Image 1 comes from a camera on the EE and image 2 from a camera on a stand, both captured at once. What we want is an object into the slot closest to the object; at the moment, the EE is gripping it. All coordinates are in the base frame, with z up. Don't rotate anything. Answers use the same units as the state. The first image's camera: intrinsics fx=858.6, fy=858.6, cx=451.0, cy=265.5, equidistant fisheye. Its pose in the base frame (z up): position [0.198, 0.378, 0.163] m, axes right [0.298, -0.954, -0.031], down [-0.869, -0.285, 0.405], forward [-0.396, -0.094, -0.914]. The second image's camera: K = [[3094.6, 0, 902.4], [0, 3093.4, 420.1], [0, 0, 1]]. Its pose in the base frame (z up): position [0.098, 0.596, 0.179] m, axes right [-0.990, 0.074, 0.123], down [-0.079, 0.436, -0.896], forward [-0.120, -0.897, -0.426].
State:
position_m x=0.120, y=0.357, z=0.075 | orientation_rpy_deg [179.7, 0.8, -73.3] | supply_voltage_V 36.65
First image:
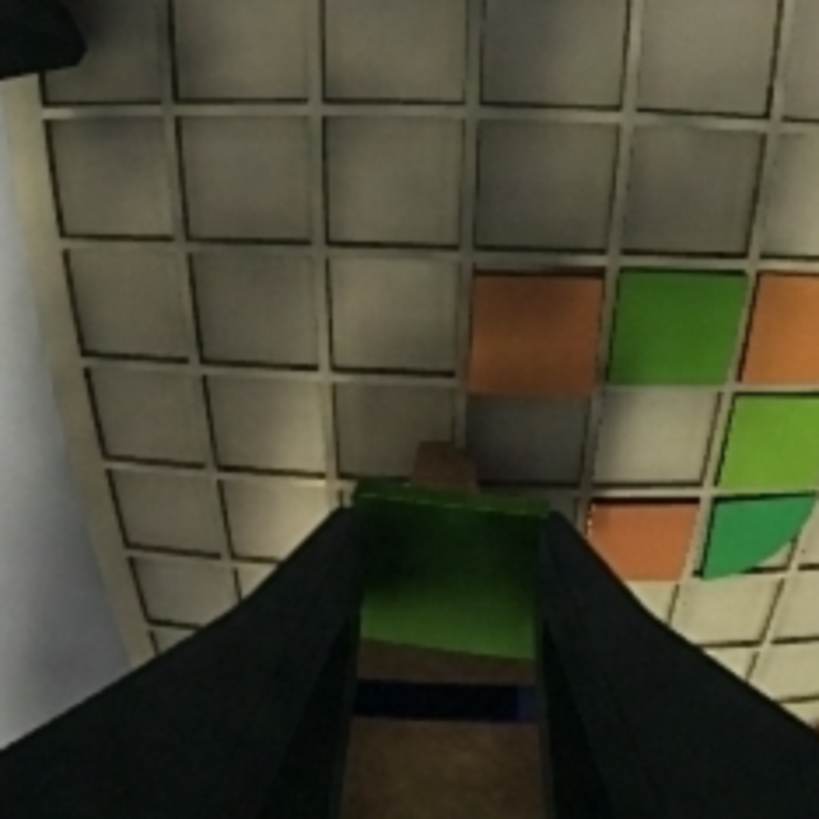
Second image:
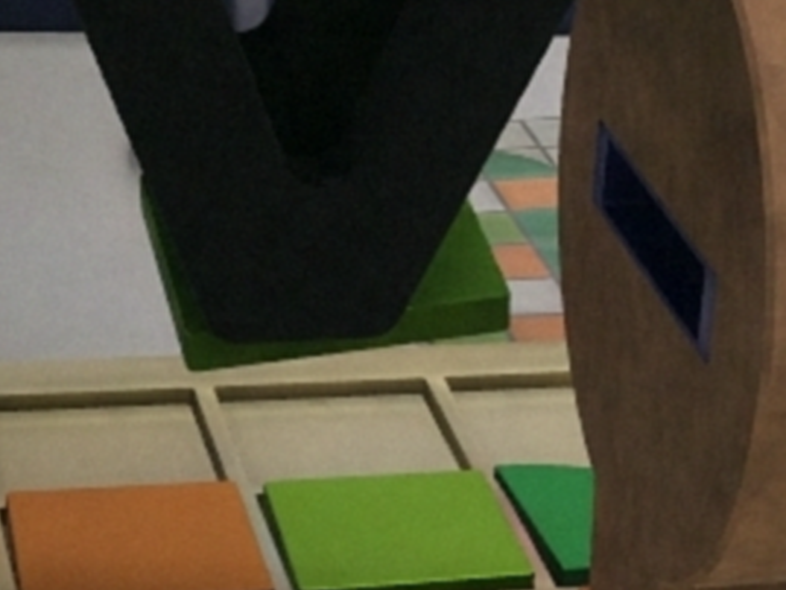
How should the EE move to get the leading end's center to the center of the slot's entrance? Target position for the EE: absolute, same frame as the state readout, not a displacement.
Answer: x=0.105, y=0.356, z=0.075
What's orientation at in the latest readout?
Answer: [179.7, 0.8, -73.3]
